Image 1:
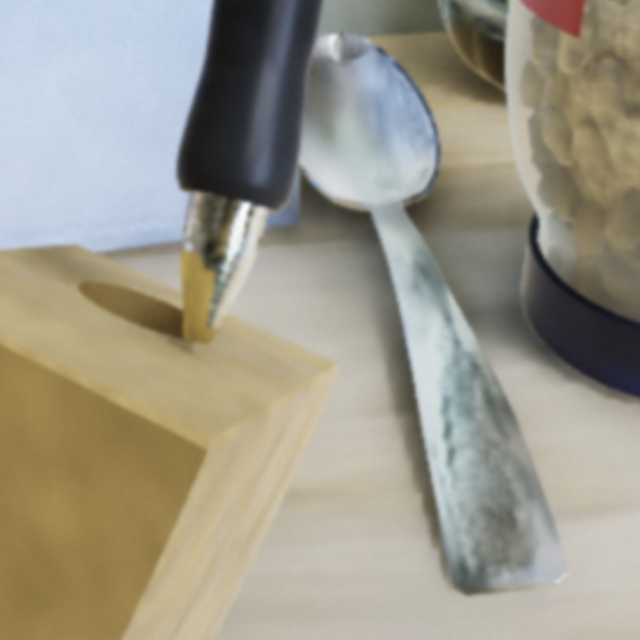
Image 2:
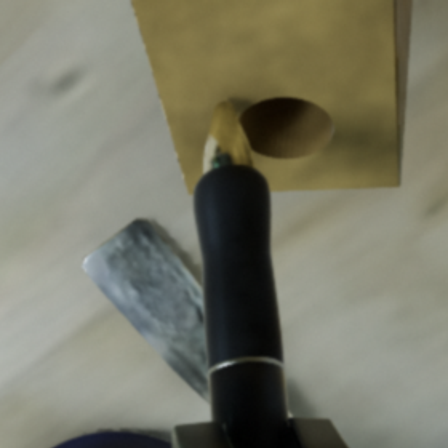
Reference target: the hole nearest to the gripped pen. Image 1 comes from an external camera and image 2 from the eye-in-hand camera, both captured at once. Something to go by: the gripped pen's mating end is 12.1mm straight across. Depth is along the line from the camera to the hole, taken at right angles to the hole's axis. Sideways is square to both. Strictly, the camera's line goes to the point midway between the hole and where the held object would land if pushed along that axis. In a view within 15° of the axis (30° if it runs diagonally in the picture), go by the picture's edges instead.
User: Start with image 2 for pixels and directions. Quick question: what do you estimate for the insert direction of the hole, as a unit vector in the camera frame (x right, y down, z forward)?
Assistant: [0.17, -0.92, 0.36]
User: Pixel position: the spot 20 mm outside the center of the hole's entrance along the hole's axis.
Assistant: [273, 231]
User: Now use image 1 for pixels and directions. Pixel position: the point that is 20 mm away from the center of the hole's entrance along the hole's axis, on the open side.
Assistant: [207, 133]
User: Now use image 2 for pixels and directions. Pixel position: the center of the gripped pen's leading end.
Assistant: [223, 105]
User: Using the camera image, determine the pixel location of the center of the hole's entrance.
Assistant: [284, 129]
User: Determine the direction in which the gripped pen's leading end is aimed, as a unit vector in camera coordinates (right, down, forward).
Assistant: [-0.02, -0.95, 0.30]
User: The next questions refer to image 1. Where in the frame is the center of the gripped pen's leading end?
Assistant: [196, 341]
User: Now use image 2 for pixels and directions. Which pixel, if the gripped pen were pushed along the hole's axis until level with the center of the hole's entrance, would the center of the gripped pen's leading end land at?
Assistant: [224, 99]
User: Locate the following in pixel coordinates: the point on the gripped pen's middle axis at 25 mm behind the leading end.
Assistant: [235, 244]
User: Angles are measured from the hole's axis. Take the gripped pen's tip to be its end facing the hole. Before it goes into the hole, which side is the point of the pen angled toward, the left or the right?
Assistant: It's angled toward the left.
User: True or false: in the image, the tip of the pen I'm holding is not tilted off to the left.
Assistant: False
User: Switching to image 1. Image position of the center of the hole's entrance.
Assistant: [145, 310]
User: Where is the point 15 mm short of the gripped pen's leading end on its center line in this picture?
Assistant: [231, 191]
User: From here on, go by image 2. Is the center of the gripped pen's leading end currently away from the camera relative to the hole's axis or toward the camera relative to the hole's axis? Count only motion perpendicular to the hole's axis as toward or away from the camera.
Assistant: Toward
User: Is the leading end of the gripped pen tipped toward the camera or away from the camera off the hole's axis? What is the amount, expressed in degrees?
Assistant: Toward, 5 degrees
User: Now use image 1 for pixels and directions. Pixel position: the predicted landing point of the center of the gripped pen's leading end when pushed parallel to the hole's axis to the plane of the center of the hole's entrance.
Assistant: [192, 352]
